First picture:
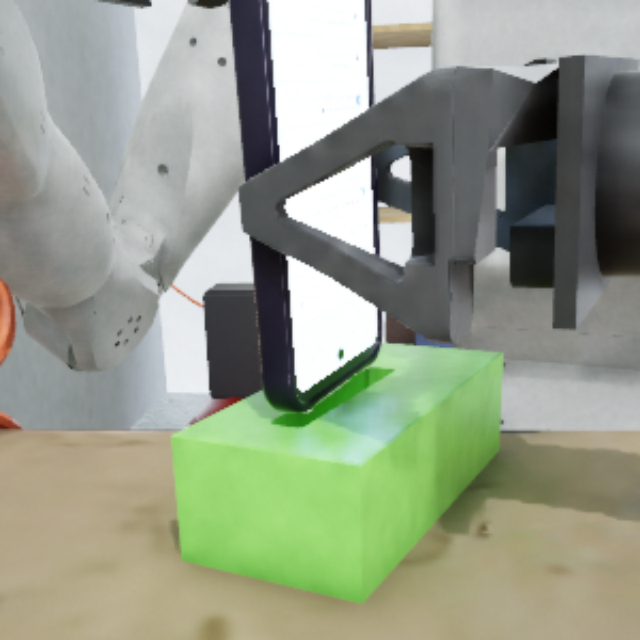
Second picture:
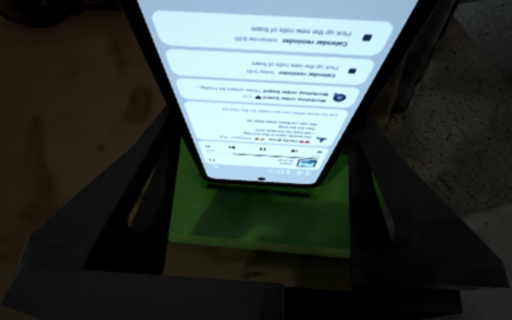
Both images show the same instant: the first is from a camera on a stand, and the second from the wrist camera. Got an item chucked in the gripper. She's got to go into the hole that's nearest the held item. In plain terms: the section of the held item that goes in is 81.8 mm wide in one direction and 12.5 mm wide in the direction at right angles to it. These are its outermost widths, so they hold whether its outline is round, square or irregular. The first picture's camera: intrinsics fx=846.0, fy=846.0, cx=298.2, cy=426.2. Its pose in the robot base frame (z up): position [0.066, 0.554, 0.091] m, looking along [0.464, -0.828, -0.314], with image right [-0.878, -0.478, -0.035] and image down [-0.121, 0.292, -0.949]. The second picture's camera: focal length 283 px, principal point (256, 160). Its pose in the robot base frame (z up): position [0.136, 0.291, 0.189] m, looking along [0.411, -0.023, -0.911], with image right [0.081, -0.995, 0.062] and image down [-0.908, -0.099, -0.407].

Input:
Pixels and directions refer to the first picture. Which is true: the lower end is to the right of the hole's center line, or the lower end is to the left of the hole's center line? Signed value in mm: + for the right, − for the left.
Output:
-2.8
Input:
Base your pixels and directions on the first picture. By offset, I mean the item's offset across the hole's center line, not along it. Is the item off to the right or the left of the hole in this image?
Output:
The left
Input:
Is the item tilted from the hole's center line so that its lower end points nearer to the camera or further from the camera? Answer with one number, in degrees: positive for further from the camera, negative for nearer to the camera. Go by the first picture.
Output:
3
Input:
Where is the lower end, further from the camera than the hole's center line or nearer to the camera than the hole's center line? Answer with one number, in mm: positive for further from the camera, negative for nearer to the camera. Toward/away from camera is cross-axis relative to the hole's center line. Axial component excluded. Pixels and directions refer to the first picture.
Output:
1.3
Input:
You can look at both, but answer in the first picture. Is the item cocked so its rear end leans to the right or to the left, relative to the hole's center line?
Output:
left
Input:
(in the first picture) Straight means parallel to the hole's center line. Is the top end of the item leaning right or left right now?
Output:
Left
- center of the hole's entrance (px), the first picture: (338, 393)
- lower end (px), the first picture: (330, 386)
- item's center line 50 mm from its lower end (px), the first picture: (322, 252)
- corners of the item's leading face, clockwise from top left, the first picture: (273, 415), (353, 359), (379, 361), (303, 418)
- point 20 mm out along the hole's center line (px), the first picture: (337, 341)
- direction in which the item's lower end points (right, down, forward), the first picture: [0.07, 0.93, 0.36]
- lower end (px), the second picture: (261, 179)
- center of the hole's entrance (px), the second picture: (260, 184)
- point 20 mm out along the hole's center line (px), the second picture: (263, 174)
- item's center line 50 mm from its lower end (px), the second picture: (263, 145)
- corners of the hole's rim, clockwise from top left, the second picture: (202, 169), (319, 181), (319, 199), (199, 187)
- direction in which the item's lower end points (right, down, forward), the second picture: [0.00, 0.42, 0.91]
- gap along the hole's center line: 2.6 mm
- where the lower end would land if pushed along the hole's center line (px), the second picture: (261, 180)
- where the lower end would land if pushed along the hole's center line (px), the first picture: (330, 393)
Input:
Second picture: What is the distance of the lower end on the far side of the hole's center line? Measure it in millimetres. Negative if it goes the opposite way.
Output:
3.0
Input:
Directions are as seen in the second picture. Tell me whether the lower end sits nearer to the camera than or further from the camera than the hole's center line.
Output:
further
